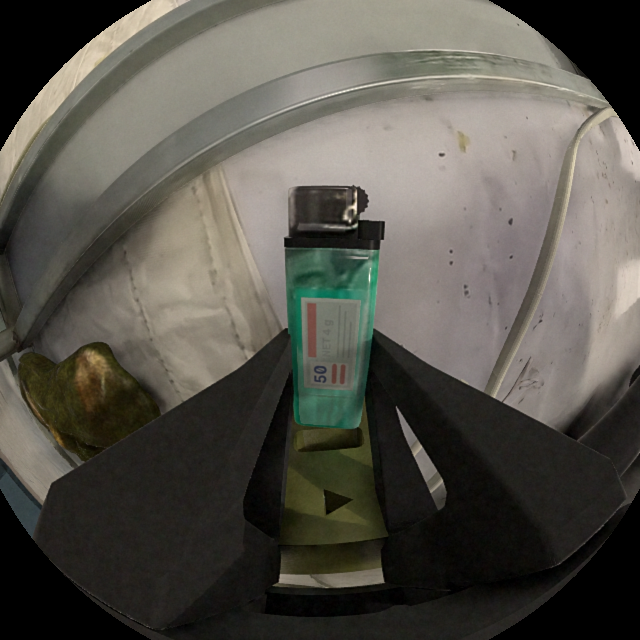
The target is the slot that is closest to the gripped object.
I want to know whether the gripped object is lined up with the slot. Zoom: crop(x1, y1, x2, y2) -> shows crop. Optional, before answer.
crop(140, 170, 510, 540)
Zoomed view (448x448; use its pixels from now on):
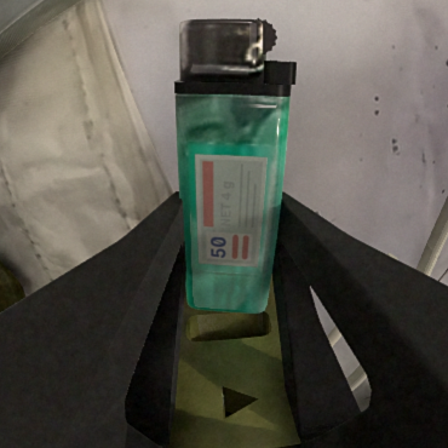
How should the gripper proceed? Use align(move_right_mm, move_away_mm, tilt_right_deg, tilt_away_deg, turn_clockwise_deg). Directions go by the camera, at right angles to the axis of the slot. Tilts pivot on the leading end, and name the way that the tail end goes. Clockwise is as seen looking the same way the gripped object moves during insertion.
align(-0.2, -6.6, -4, 6, -8)
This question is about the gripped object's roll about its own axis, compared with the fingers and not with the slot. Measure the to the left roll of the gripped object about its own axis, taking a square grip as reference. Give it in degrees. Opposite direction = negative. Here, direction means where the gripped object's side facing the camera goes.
7
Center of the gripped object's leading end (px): (227, 300)
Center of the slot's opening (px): (228, 325)
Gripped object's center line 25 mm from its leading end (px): (229, 237)
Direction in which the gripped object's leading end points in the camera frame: [0.00, 0.91, 0.41]
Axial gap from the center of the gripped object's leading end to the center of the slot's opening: 4.8 mm
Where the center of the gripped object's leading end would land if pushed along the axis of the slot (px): (227, 311)
